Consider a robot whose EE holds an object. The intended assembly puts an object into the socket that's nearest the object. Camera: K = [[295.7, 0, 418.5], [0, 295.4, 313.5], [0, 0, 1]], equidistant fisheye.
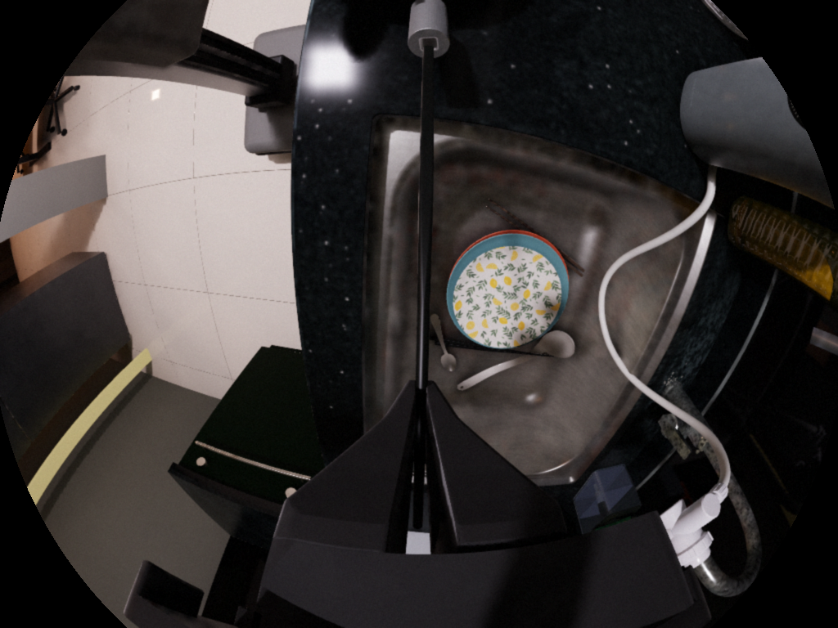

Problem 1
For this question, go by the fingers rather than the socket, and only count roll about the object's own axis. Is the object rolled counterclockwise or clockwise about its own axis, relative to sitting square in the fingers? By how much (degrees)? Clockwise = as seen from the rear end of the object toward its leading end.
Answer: Unclear from this view: probably between 29° clockwise and 5° counterclockwise. I'd look again from closer, or from another side.
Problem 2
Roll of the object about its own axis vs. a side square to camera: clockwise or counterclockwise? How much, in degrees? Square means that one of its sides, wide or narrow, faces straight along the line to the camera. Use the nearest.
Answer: Unclear from this view: probably between 12° clockwise and 22° counterclockwise. I'd look again from closer, or from another side.
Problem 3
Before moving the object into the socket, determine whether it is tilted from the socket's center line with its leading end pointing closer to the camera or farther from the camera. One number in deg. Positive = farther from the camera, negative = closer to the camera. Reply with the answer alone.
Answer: 1
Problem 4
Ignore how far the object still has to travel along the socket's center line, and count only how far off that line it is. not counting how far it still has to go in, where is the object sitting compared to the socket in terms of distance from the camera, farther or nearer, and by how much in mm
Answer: nearer, 4.0 mm
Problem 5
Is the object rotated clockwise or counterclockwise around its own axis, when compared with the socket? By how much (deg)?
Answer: Hard to tell from this view: somewhere between 24° clockwise and 10° counterclockwise. A closer look or another angle would help.
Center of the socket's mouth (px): (428, 44)
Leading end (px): (428, 48)
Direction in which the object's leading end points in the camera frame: [0.02, -1.00, 0.09]
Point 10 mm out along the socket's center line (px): (428, 52)
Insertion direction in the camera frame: [0.02, -1.00, 0.07]
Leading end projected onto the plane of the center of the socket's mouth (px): (428, 39)
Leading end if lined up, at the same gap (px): (428, 53)
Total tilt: 1°
